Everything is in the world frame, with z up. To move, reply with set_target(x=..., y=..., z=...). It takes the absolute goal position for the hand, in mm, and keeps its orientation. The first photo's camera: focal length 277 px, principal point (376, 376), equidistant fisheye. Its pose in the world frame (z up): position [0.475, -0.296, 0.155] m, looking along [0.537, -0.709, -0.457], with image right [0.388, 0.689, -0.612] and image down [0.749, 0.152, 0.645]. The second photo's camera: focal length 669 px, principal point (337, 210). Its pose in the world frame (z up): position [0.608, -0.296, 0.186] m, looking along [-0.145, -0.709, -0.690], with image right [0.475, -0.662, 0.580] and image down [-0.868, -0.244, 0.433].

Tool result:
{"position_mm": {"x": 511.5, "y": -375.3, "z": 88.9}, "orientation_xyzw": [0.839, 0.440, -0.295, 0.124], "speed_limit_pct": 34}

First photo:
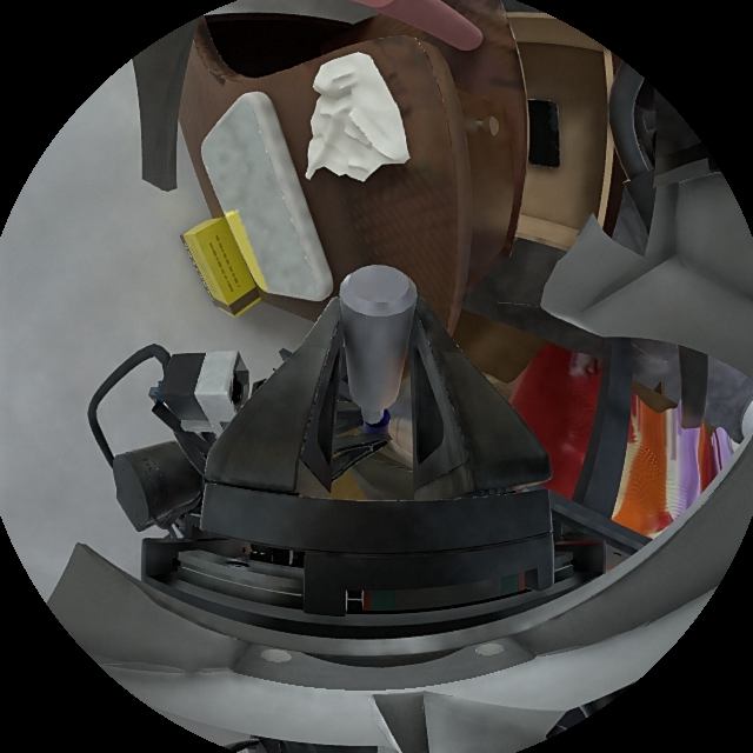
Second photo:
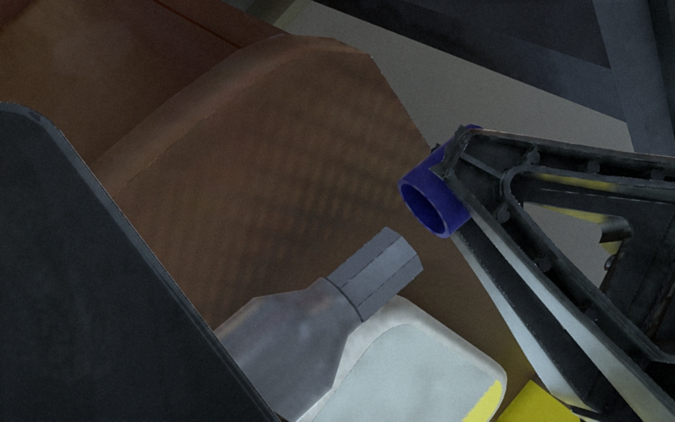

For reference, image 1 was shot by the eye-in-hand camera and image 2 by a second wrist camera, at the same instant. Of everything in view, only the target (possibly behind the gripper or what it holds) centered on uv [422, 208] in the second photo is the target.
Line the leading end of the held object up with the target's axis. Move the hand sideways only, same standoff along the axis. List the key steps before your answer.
Now at {"x": 511.5, "y": -375.3, "z": 88.9}
Move by {"x": 0.3, "y": 0.1, "z": -5.4}
x: 511.5 + 0.3 = 511.8
y: -375.3 + 0.1 = -375.2
z: 88.9 - 5.4 = 83.5
Answer: set_target(x=511.8, y=-375.2, z=83.5)
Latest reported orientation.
[0.839, 0.440, -0.295, 0.124]
